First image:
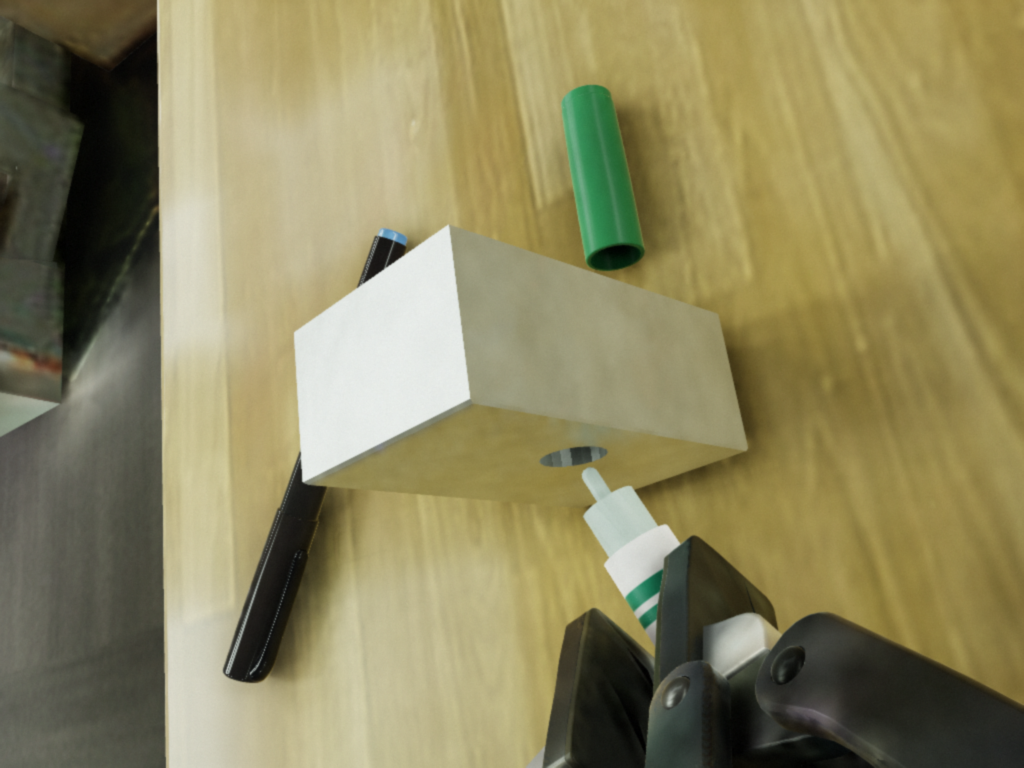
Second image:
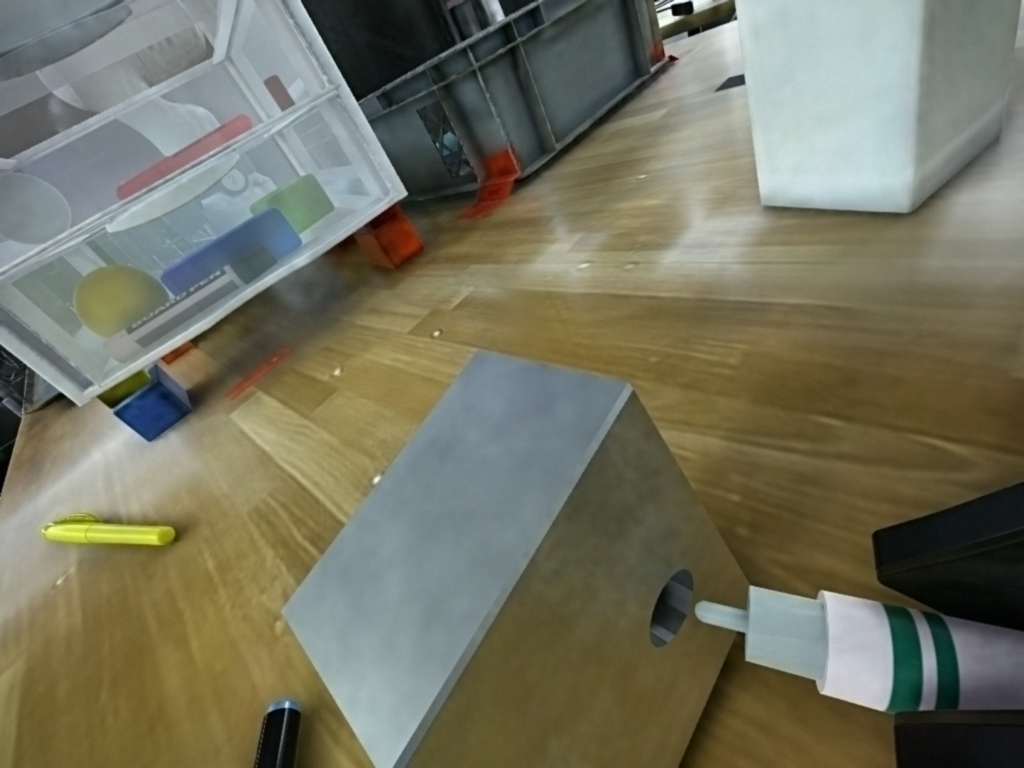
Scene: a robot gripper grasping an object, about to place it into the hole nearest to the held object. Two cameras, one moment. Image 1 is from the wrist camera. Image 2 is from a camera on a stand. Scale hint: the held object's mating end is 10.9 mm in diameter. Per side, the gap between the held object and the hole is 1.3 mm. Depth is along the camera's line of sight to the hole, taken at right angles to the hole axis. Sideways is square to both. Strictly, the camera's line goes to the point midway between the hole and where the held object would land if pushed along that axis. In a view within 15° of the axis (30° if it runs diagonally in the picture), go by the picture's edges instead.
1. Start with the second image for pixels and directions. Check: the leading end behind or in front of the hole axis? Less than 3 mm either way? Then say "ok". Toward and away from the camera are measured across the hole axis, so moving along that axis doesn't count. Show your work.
The second image: leading end at (694, 609), hole at (672, 607)
The first image: leading end at (585, 468), hole at (573, 457)
Let g be the gap along the axis, d the offset away from the second image's camera, and s the offset downward in the second image
s ≈ -1.6 mm
In the second image it looks 3.1 mm out along the axis: 0.93 g + 0.37 d = 3.1
In the first image it looks 2.0 mm across the axis (right is positive): 0.75 d - 0.66 s = 2.0
Solving: g = 2.8 mm, d = 1.3 mm
Answer: ok

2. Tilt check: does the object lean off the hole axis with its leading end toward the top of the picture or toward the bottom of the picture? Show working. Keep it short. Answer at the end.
Leading end at (694, 609)
30 mm back along its center line: (923, 665)
If it were straight, that would be at (927, 738)
The difference has a component of 67.3 px toward the top of the picture
At about 7.97 px/mm, that's 67.3 / 7.97 = 8.4 mm
Its back end leans asin(8.4 / 30) = 16° that way, so its leading end points toward the bottom of the picture
Answer: Down

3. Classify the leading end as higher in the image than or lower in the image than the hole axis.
Higher

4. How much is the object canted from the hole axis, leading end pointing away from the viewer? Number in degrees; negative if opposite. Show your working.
If it were straight, the object would be seen about 70° from end-on
It's seen about 87° from end-on
Its back end leans 87 - 70 = 17° away from the viewer, so its leading end points toward the viewer
Answer: -17

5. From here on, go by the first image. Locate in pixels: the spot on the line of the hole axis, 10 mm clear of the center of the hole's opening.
(581, 506)

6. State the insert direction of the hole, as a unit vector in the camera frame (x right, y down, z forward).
[-0.13, -0.93, 0.34]

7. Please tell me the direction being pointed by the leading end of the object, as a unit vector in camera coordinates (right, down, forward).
[-0.50, -0.78, 0.36]

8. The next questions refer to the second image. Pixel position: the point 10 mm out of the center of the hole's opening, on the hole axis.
(732, 641)

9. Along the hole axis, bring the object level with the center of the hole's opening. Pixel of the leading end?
(679, 600)

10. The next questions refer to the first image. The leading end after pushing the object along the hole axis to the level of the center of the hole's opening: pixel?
(583, 454)
